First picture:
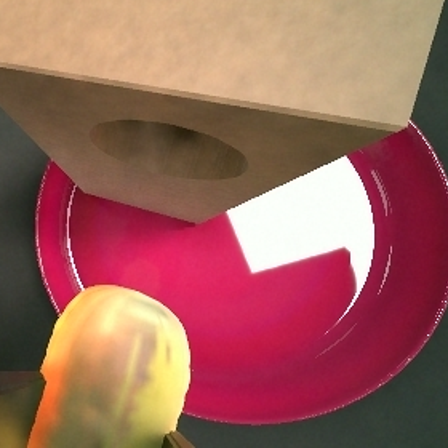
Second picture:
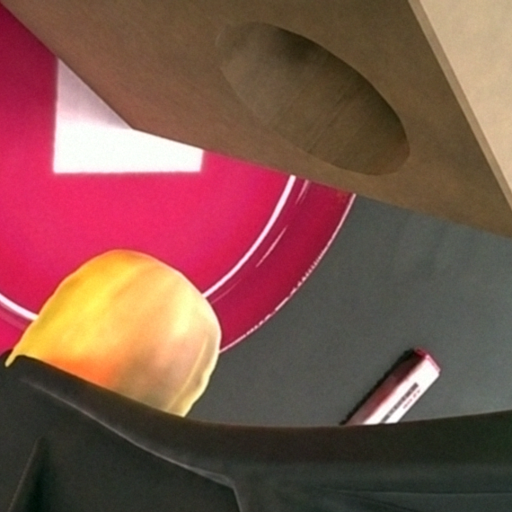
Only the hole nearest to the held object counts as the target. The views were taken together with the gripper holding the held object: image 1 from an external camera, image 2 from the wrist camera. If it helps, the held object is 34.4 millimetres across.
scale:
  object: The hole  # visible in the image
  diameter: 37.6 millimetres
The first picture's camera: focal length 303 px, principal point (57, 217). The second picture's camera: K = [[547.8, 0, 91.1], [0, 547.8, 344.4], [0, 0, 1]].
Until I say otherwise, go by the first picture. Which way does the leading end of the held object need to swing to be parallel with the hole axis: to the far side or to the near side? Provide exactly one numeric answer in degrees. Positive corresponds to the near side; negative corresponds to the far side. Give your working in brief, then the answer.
If it were straight, the held object would be seen about 97° from end-on
It's seen about 97° from end-on
Its tail end leans 97 - 97 = 0°
So: 0
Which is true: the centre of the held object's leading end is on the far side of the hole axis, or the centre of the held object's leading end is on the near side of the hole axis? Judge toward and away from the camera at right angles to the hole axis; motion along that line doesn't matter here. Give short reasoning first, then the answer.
The first picture: leading end at (135, 290), hole at (161, 154)
The second picture: leading end at (179, 272), hole at (305, 105)
Let g be the gap along the axis, d the offset away from the first picture's camera, and s the offset to the right in the first picture
s ≈ 3.7 mm
In the first picture it looks 33.8 mm out along the axis: 0.95 g + 0.3 d - 0.01 s = 33.8
In the second picture it looks 0.3 mm across the axis (right is positive): -0.61 d + 0.79 s = 0.3
Solving: g = 34.3 mm, d = 4.3 mm
So: far side
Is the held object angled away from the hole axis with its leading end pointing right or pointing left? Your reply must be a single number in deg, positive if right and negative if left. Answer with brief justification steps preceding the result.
Leading end at (135, 290)
30 mm back along its center line: (100, 405)
If it were straight, that would be at (100, 405)
The difference has a component of 0.1 px left
At about 4.22 px/mm, that's 0.1 / 4.22 = 0.0 mm
Its tail end leans asin(0.0 / 30) = 0° that way
So: 0
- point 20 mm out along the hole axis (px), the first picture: (137, 232)
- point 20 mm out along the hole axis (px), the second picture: (229, 204)
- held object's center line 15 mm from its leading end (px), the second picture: (131, 335)
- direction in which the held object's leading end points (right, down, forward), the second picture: [0.60, -0.79, -0.16]
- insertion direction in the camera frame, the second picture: [0.59, -0.79, -0.16]
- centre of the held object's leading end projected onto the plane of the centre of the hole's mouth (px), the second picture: (298, 117)
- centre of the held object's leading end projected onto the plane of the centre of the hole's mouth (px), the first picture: (175, 163)
